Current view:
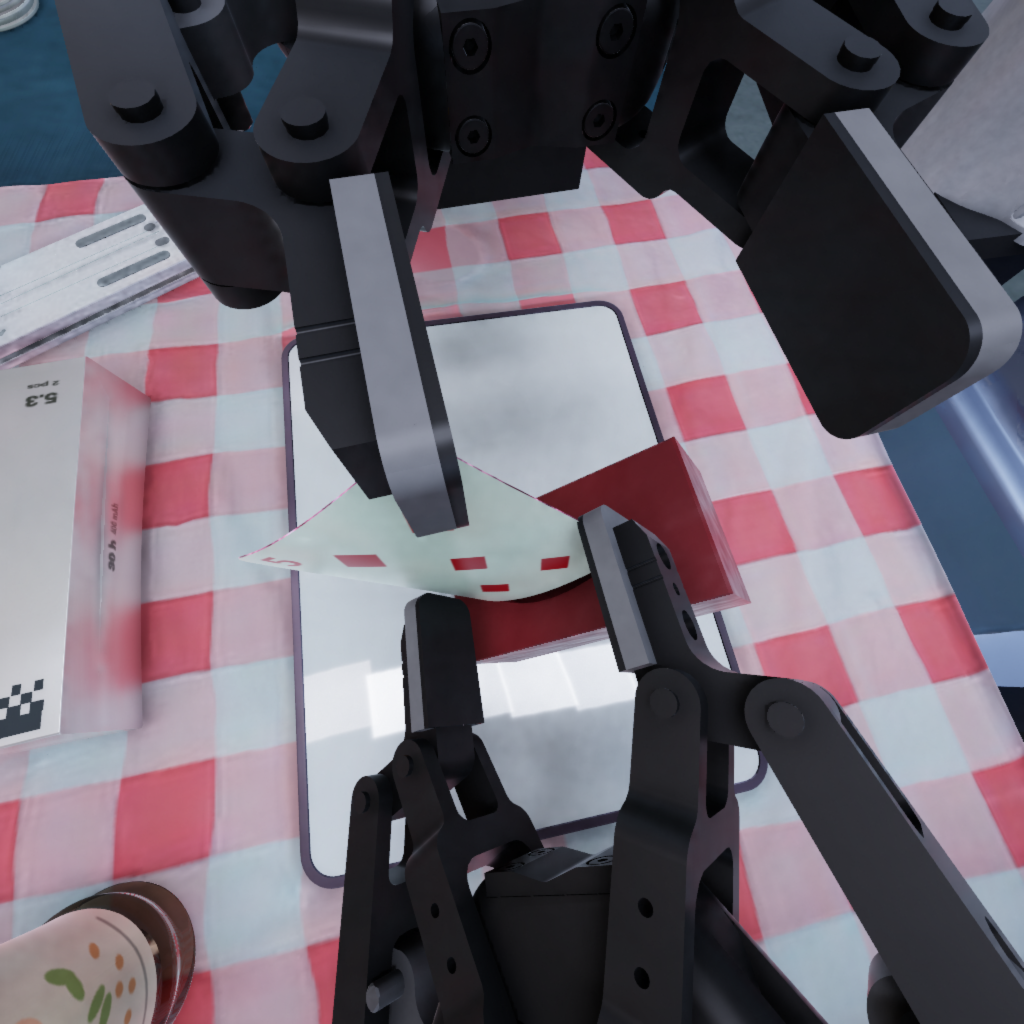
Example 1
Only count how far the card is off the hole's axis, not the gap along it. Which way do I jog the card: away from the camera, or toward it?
away
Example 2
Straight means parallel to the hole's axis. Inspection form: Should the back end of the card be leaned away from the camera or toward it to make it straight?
The back end should be leaned 3° toward the camera.
